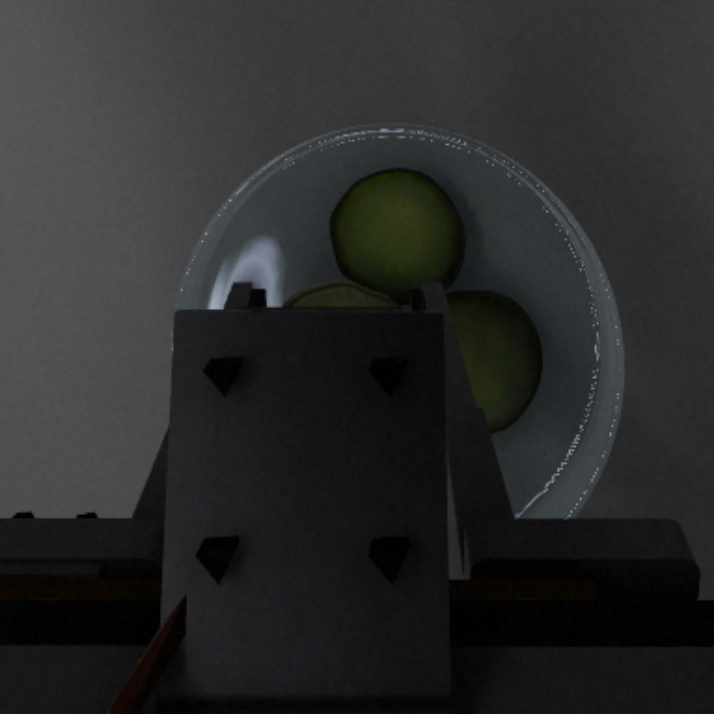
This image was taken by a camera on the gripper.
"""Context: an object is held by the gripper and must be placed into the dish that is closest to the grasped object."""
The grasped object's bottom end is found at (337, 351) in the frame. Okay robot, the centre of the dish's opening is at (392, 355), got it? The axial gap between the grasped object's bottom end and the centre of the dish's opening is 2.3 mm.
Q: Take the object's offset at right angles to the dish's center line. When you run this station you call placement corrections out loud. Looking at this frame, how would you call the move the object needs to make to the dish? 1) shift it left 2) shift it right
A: 2
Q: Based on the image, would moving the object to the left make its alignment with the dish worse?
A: Yes
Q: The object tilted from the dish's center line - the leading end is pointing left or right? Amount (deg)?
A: Left, 4 degrees
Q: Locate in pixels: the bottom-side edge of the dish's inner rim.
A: (393, 595)
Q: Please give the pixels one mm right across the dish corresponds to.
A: 4.7
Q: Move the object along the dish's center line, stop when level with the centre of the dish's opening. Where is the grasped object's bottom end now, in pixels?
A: (338, 348)
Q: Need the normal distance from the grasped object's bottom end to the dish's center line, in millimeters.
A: 11.8 mm
